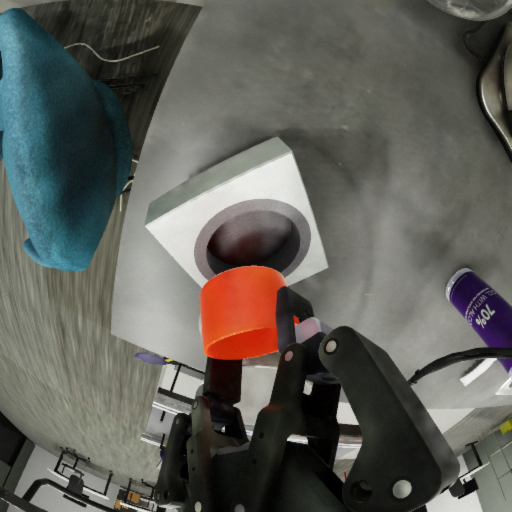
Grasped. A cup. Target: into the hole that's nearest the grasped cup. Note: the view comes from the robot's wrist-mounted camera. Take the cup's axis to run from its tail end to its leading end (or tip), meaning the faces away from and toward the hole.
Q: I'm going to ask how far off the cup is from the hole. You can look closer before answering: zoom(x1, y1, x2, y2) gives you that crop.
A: zoom(110, 210, 340, 440)
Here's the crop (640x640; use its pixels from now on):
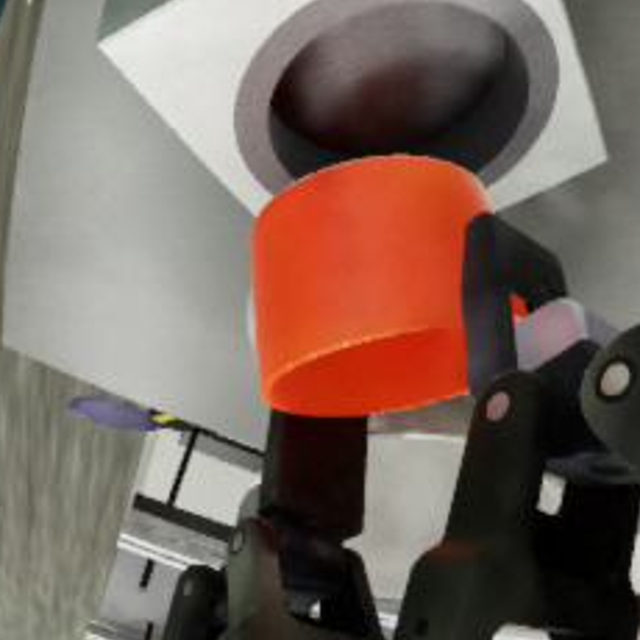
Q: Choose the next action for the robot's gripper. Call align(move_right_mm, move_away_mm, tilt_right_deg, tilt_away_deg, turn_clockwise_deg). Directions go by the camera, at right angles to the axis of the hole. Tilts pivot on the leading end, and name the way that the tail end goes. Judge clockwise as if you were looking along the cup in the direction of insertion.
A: align(12.7, -14.4, 2, -10, 0)
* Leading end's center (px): (369, 218)
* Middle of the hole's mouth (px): (402, 115)
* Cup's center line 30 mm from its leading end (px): (397, 352)
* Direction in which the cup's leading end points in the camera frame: [-0.20, -0.79, 0.58]
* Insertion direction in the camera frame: [-0.22, -0.67, 0.71]
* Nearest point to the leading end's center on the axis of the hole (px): (416, 157)
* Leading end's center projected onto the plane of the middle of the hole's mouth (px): (358, 175)
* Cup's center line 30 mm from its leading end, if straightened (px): (399, 340)
